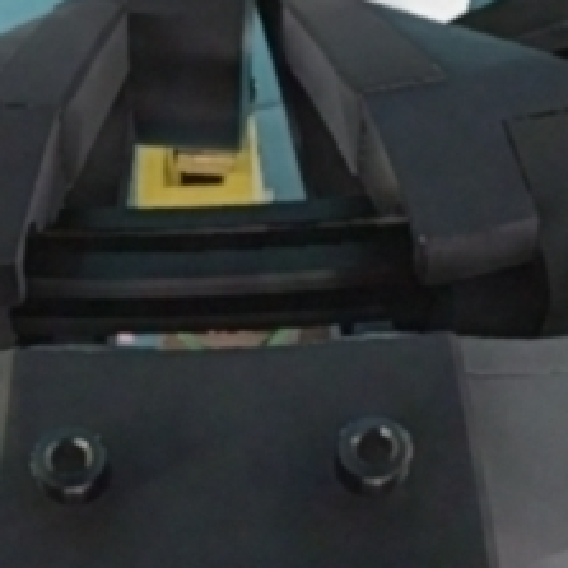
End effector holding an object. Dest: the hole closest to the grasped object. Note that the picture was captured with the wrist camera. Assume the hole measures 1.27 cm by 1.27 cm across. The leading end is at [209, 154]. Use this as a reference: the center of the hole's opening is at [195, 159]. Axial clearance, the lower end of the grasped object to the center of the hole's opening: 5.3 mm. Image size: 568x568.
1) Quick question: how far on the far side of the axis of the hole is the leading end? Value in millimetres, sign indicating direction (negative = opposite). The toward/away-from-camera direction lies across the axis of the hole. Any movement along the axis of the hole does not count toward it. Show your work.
Leading end at [209, 154], hole at [195, 159]
Gap along the axis ≈ 5.3 mm
Pushed straight in, it lands at [211, 164]
Its miss has a component of 9.3 px closer to the camera
Scale that way ≈ 3.89 px/mm
Offset = 9.3 / 3.89 = 2.4 mm
Answer: -2.4
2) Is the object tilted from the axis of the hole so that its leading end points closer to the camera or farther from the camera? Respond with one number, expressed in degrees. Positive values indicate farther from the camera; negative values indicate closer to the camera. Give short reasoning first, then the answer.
If it were straight, the object would be seen about 27° from end-on
It's seen about 30° from end-on
Its top leans 30 - 27 = 3° farther from the camera, so its leading end points closer to the camera
Answer: -3
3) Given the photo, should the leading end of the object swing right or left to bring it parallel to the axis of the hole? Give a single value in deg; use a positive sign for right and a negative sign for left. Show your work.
Leading end at [209, 154]
50 mm back along its center line: [200, 12]
If it were straight, that would be at [178, 30]
The difference has a component of 25.9 px right
At about 5.66 px/mm, that's 25.9 / 5.66 = 4.6 mm
Its top leans asin(4.6 / 50) = 5° that way, so its leading end points left
Answer: 5
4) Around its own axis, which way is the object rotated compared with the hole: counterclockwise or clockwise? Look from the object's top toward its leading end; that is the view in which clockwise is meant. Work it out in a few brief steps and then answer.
Across its leading end, its midline runs from [184, 152] to [234, 156]
Matched to the hole, that would run from [184, 154] to [234, 154]
So it's rolled about 5° clockwise
Answer: clockwise
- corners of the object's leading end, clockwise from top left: [187, 132], [236, 135], [232, 177], [181, 174]
